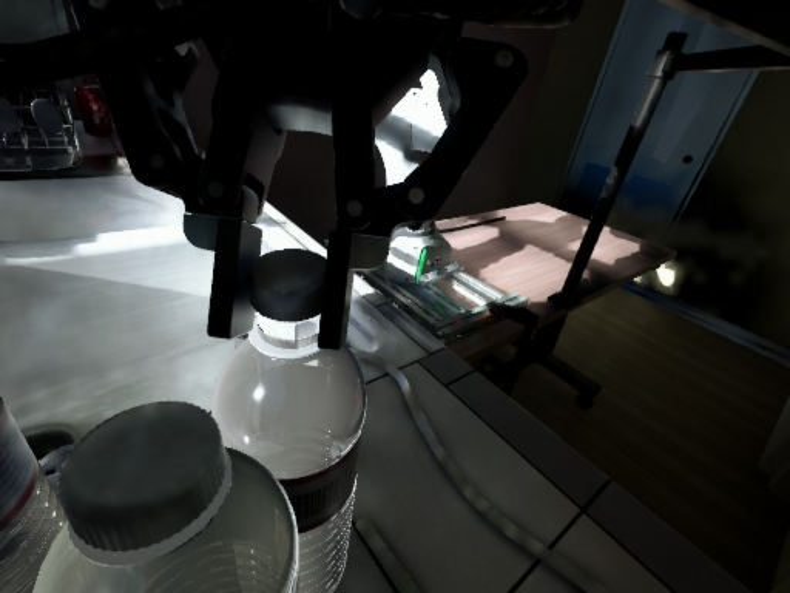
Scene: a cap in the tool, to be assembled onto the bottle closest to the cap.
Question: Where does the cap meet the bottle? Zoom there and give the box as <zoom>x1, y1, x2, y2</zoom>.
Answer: <zoom>210, 220, 370, 380</zoom>
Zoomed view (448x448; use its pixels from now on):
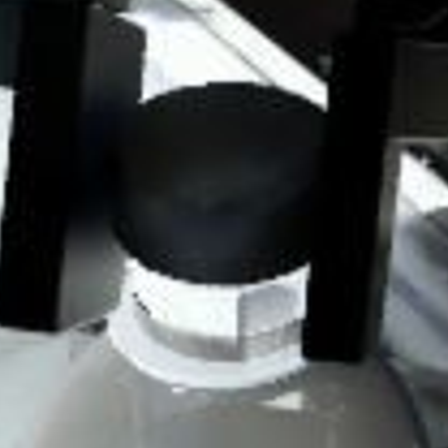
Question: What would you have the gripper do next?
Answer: Tilt the cap's back end 3° right and 7° away from the camera, pivoting on its bottom. Shift the cap 0.0006 m towards the camera. Then push it straight on.
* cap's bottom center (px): (232, 210)
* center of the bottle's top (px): (231, 238)
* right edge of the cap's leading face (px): (348, 205)
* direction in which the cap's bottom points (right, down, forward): [-0.11, 0.78, 0.62]
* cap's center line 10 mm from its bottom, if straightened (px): (232, 143)
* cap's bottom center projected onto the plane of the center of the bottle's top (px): (232, 236)
